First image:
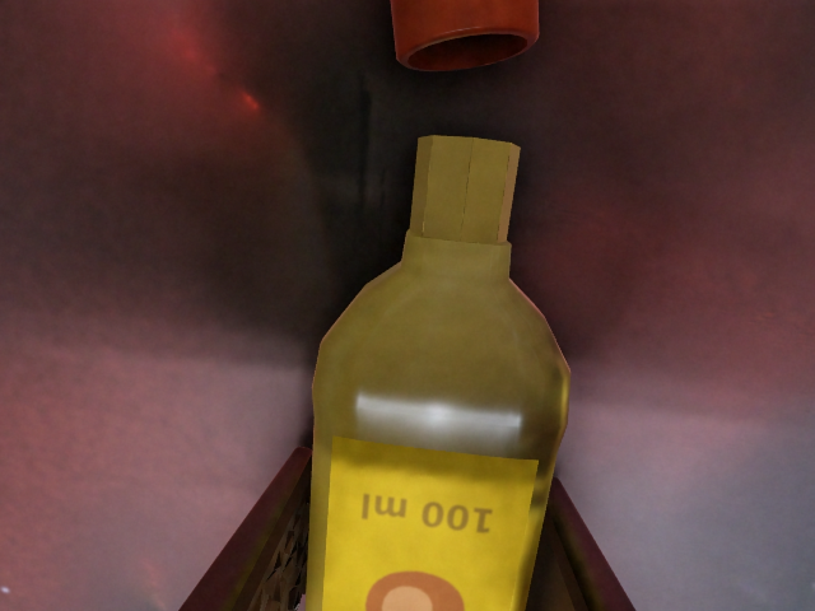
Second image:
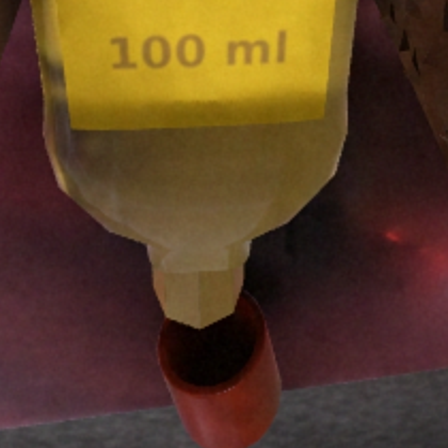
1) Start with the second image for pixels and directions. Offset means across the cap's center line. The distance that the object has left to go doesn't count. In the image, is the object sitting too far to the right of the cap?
Yes
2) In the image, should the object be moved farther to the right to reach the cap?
No
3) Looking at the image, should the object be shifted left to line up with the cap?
Yes
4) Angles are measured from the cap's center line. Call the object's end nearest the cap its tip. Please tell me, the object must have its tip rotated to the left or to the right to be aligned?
To the right.
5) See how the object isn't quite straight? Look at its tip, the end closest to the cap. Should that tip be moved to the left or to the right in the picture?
Right
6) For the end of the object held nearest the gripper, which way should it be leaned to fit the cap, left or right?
left
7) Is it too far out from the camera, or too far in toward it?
Too far out from the camera, 1 mm.
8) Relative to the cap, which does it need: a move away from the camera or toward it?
toward
